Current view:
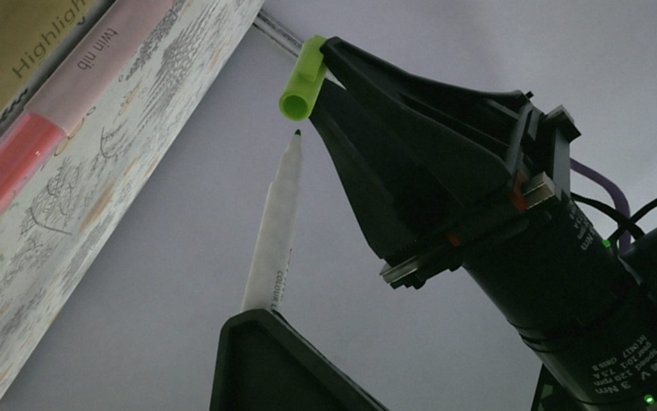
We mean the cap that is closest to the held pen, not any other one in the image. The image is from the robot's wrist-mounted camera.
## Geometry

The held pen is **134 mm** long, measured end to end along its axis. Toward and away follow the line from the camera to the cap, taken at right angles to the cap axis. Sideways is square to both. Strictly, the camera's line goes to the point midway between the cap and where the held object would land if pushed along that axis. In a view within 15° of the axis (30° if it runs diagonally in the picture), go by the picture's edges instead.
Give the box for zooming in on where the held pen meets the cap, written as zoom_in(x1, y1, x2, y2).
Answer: zoom_in(240, 80, 370, 210)
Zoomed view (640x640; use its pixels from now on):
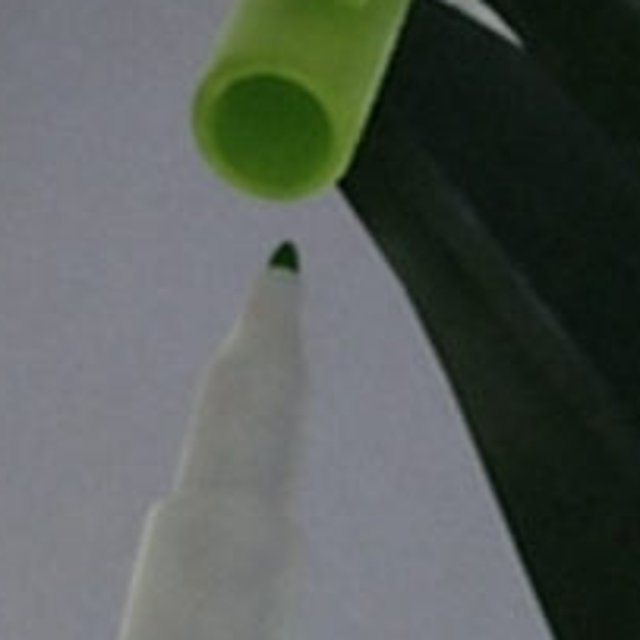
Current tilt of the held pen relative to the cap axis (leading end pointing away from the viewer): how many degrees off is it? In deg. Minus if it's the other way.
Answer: -16
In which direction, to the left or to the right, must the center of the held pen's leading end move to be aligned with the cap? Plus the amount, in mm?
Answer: 3.9 mm left
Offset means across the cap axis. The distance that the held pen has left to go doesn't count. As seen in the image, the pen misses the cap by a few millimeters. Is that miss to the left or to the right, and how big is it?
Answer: To the right, 3.9 mm
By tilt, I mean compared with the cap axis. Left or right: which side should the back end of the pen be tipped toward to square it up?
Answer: Left
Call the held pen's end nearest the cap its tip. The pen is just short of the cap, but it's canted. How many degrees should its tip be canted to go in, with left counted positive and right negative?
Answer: -8°
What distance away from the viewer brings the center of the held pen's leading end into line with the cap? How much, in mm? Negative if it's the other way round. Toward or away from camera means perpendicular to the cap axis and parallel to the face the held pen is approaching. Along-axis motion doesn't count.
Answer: -6.4
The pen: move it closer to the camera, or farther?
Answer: Closer
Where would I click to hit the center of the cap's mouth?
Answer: (271, 130)
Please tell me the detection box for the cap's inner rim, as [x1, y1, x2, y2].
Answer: [210, 73, 332, 184]
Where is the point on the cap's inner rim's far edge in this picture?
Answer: (252, 179)
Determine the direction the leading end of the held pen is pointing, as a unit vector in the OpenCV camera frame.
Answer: [0.13, -0.86, 0.49]
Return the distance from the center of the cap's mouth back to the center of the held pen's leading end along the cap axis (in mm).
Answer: 1.9
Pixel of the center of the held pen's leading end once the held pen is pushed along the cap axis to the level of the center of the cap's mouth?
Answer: (294, 226)
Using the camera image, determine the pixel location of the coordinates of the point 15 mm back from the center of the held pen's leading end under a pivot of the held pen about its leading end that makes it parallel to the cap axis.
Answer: (239, 371)
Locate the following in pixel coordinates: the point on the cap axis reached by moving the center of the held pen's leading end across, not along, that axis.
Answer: (264, 145)
